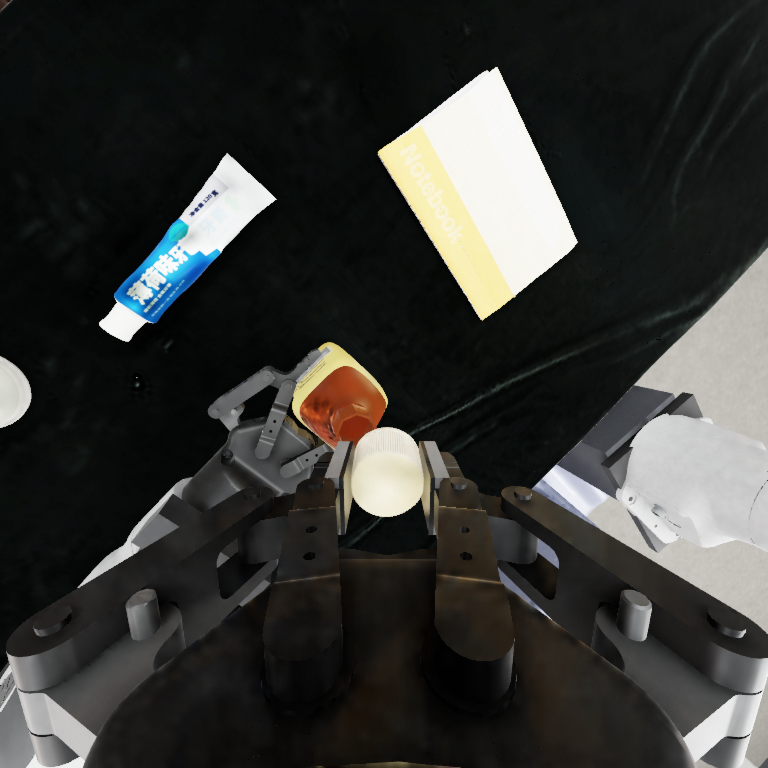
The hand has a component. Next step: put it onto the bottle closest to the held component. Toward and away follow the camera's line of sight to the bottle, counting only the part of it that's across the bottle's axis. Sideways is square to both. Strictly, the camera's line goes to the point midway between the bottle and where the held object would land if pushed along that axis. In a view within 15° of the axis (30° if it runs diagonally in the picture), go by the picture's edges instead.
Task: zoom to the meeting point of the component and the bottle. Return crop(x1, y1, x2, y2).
crop(300, 390, 430, 520)
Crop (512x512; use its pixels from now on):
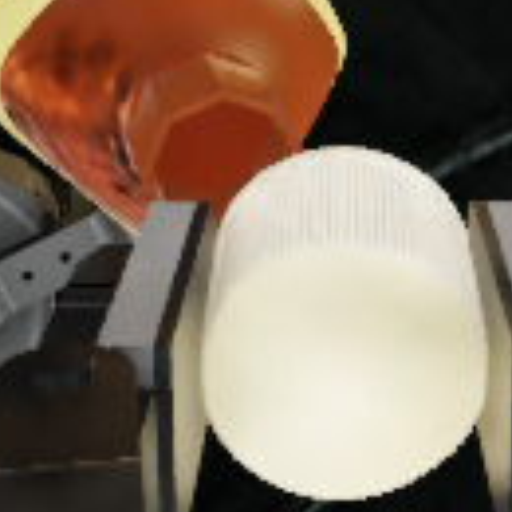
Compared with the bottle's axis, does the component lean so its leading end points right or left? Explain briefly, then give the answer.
Leading end at x=344, y=265
20 mm back along its center line: x=345, y=351
If it were straight, that would be at x=391, y=340
The difference has a component of 45.7 px left
At about 9.59 px/mm, that's 45.7 / 9.59 = 4.8 mm
Its back end leans asin(4.8 / 20) = 14° that way, so its leading end points right
So: Right
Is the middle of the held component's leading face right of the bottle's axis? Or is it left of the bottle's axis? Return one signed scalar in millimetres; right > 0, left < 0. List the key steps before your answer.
Leading end at x=344, y=265, bottle at x=225, y=172
Gap along the axis ≈ 37.1 mm
Pushed straight on, it lands at x=282, y=163
Its miss has a component of 53.9 px right
Scale that way ≈ 6.97 px/mm
Offset = 53.9 / 6.97 = 7.7 mm
So: 7.7
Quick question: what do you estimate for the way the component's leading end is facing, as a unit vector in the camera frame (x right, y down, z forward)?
[0.01, -0.25, 0.97]
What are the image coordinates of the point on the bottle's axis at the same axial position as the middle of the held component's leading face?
x=276, y=276
